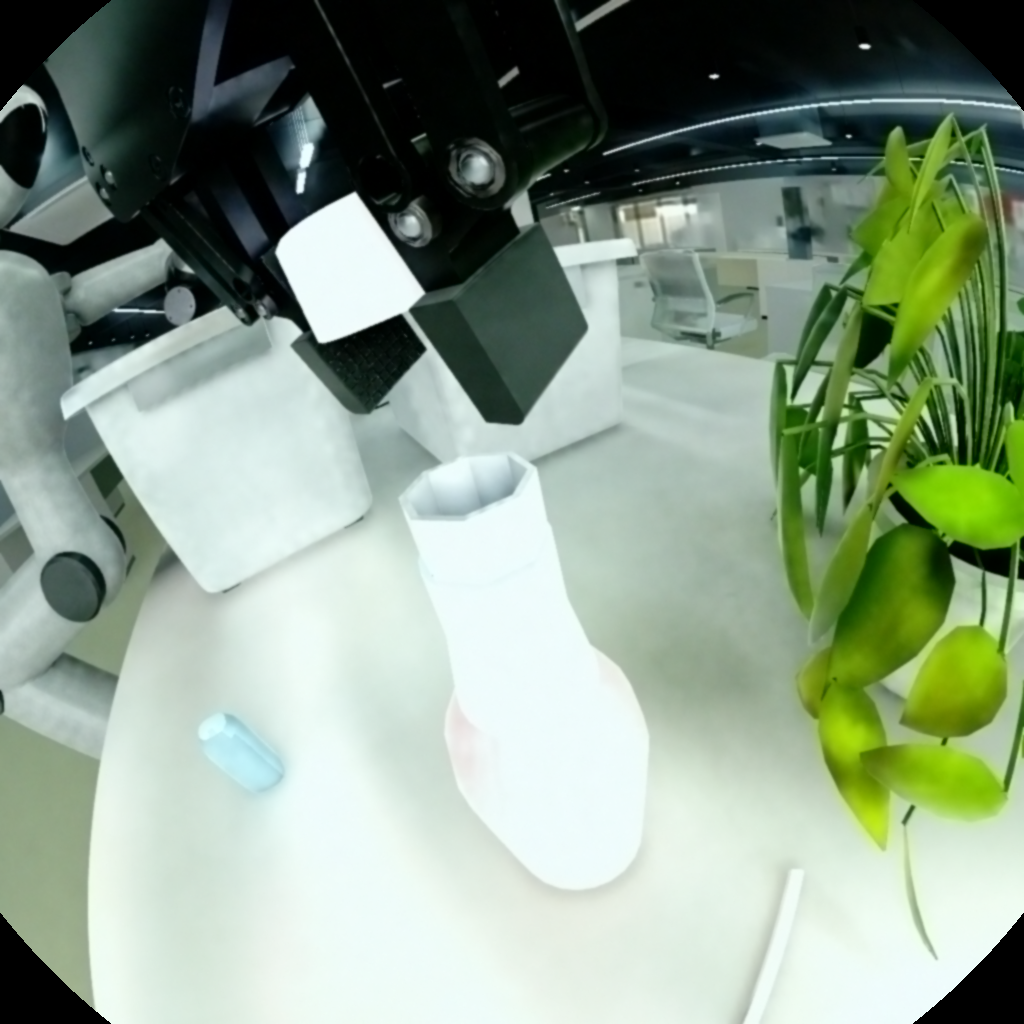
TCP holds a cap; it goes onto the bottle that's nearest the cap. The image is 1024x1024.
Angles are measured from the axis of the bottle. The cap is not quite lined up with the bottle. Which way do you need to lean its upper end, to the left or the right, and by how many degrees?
To the right, 7°

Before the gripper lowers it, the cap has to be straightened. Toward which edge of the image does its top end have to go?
Right

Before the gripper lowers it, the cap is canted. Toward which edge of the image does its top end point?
Left

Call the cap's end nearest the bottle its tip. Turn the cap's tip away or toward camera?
toward

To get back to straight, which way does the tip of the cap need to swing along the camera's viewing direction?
Toward the camera
